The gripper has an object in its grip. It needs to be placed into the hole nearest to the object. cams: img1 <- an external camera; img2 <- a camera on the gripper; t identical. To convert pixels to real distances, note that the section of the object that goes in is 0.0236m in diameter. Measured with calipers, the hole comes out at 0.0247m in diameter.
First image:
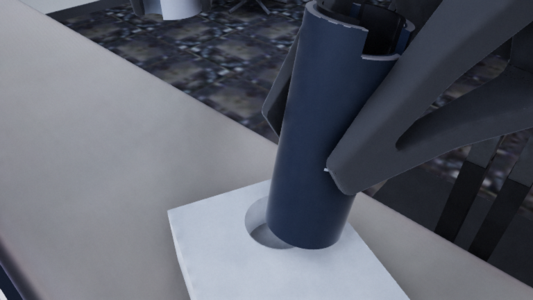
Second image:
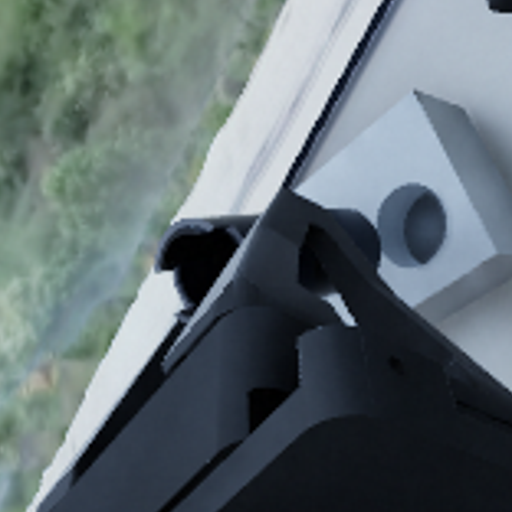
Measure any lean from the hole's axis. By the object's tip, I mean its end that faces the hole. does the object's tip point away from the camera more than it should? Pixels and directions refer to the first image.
no
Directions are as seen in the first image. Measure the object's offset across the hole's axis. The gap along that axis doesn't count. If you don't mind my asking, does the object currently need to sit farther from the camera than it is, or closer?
farther
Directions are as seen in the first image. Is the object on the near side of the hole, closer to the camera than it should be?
Yes
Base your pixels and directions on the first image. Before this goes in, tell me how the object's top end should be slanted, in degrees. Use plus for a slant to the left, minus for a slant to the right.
+7.4°
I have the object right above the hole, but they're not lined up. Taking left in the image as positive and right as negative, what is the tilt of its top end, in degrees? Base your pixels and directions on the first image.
-7.4°
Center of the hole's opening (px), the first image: [280, 219]
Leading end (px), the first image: [303, 221]
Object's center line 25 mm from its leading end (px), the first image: [322, 151]
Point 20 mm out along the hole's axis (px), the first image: [282, 177]
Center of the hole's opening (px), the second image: [409, 225]
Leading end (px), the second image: [346, 249]
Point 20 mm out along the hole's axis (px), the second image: [367, 220]
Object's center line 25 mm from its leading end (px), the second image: [293, 257]
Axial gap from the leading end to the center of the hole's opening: 13.9 mm
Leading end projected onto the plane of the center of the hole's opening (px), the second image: [376, 251]
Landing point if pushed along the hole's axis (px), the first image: [300, 250]
